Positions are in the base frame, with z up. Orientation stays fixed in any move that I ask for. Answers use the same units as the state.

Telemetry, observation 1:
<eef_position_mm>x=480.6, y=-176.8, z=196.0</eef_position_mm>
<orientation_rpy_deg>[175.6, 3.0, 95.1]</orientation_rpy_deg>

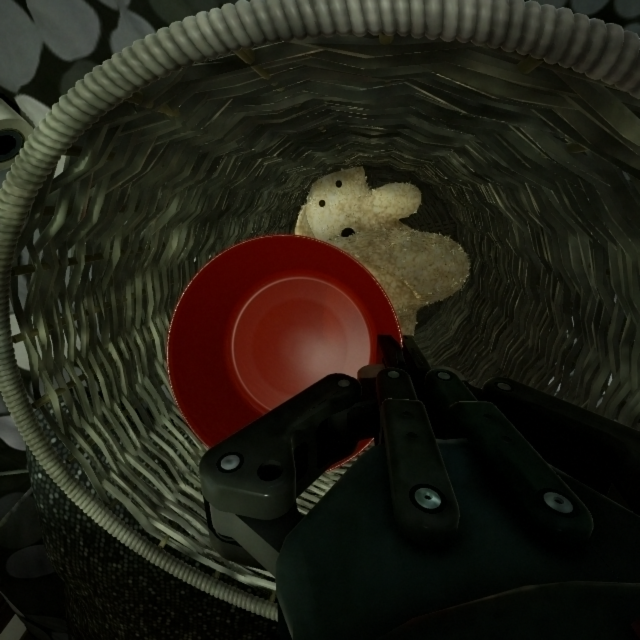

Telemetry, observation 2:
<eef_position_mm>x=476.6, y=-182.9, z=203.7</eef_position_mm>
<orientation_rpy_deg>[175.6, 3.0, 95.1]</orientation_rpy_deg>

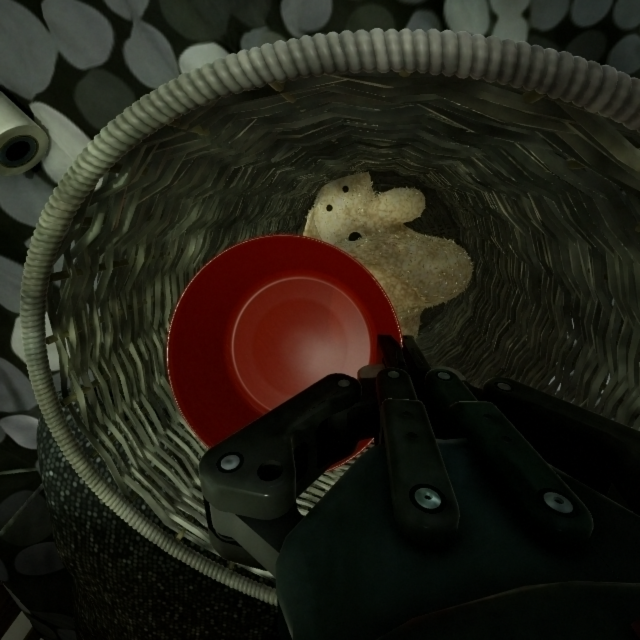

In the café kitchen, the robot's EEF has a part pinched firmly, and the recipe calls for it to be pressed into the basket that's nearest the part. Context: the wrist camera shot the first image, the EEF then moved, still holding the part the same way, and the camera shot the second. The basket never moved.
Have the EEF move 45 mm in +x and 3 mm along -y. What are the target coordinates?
x=521.6, y=-185.9, z=203.7
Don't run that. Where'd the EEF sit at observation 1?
x=480.6, y=-176.8, z=196.0
